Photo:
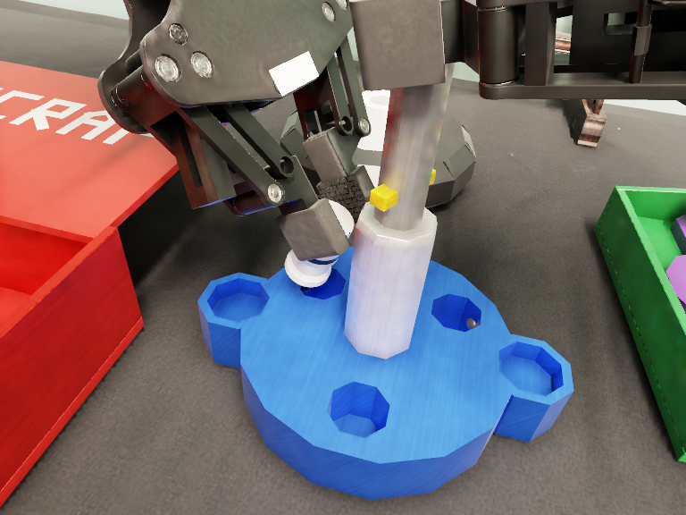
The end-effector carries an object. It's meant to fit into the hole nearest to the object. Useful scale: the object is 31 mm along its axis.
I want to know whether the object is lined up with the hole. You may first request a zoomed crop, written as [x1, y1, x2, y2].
[240, 210, 380, 350]
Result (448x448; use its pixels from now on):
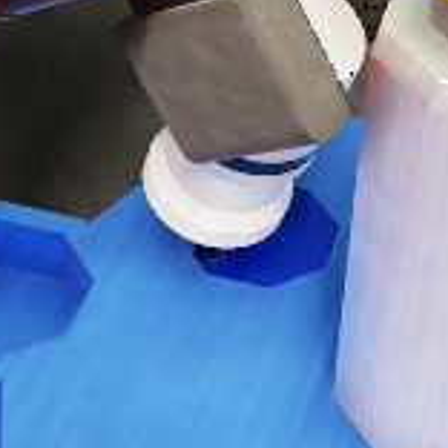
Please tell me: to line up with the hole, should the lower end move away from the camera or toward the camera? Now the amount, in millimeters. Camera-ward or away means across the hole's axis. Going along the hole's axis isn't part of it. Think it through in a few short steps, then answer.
Lower end at [211, 194], hole at [259, 230]
Gap along the axis ≈ 4.9 mm
Pushed straight in, it lands at [210, 223]
Its miss has a component of 5.1 px away from the camera
Scale that way ≈ 5.48 px/mm
Offset = 5.1 / 5.48 = 0.9 mm
Answer: 0.9 mm toward
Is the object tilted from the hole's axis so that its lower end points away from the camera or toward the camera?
away
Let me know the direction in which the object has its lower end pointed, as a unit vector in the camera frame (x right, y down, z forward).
[-0.32, 0.62, 0.72]
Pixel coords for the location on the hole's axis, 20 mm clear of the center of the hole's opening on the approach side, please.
[267, 104]
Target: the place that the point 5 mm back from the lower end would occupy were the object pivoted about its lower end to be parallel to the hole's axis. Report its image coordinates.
[212, 163]
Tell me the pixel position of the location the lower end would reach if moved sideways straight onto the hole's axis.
[261, 201]
